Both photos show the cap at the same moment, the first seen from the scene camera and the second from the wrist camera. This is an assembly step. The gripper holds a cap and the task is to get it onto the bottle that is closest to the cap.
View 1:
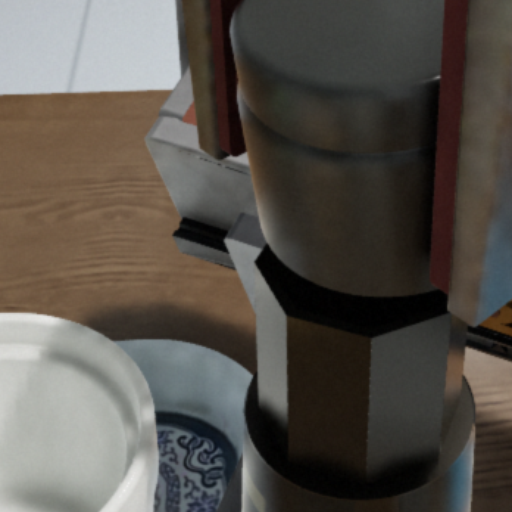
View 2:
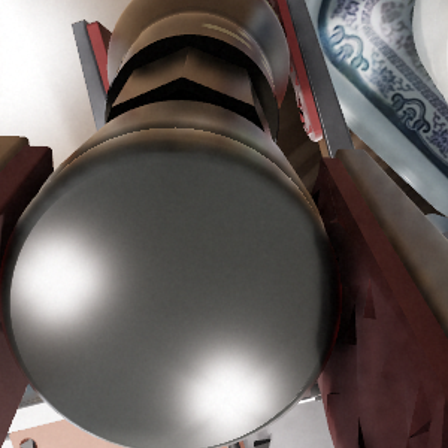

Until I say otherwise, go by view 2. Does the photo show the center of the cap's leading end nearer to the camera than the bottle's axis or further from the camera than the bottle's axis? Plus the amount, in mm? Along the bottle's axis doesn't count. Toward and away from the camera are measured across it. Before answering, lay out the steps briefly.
View 2: leading end at (181, 224), bottle at (184, 173)
View 1: leading end at (392, 197), bottle at (364, 259)
Let g be the gap along the axis, d the offset away from view 2's camera, and s the offset to the right in view 2
s ≈ 0.3 mm
In view 2 it looks 6.5 mm out along the axis: 0.35 g + 0.94 d - 0.01 s = 6.5
In view 1 it looks 7.3 mm out along the axis: 0.76 g + 0.42 d + 0.49 s = 7.3
Solving: g = 7.0 mm, d = 4.3 mm
=> Further, 4.3 mm

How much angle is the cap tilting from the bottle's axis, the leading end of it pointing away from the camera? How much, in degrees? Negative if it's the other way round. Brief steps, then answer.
If it were straight, the cap would be seen about 25° from end-on
It's seen about 17° from end-on
Its tail end leans 25 - 17 = 8° nearer to the camera, so its leading end points further from the camera
=> +8
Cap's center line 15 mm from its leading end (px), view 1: (383, 94)
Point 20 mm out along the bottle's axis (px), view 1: (369, 117)
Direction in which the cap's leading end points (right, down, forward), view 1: [0.06, 0.79, 0.61]
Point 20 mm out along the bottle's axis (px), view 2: (176, 239)
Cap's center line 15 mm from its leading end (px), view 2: (176, 266)
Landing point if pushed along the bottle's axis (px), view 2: (183, 202)
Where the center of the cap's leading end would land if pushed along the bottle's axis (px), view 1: (390, 243)
